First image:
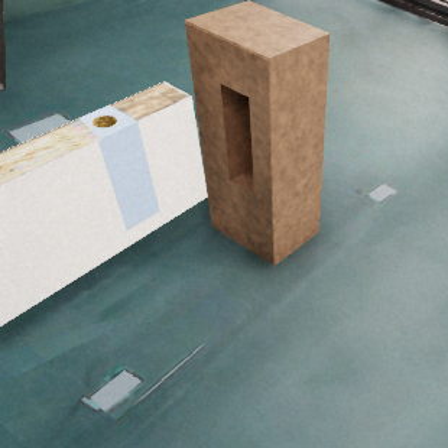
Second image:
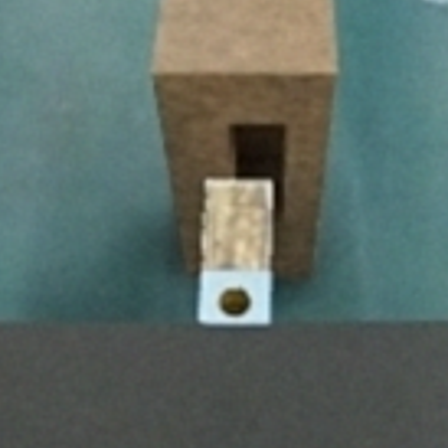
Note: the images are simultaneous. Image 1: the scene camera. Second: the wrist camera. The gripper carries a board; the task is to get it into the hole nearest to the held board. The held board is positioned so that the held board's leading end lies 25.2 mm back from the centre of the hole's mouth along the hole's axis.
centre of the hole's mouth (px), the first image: [238, 142]
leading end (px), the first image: [187, 143]
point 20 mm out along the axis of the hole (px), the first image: [206, 159]
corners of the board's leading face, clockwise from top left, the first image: [164, 81], [191, 96], [207, 196], [183, 182]
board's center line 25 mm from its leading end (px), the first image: [140, 168]
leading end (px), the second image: [239, 230]
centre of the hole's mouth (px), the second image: [258, 176]
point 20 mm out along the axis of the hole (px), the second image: [257, 230]
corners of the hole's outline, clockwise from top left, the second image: [227, 123], [288, 123], [283, 222], [232, 221]
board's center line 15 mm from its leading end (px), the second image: [237, 277]
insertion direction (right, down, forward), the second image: [0.02, -0.88, 0.47]
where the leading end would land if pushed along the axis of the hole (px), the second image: [241, 160]
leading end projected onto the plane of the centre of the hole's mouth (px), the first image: [229, 122]
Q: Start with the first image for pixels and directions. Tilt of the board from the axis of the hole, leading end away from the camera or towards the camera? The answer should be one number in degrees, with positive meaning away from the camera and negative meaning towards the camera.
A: -1
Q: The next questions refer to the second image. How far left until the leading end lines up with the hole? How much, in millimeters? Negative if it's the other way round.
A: -5.3
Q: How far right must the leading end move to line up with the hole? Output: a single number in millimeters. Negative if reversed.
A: 5.3
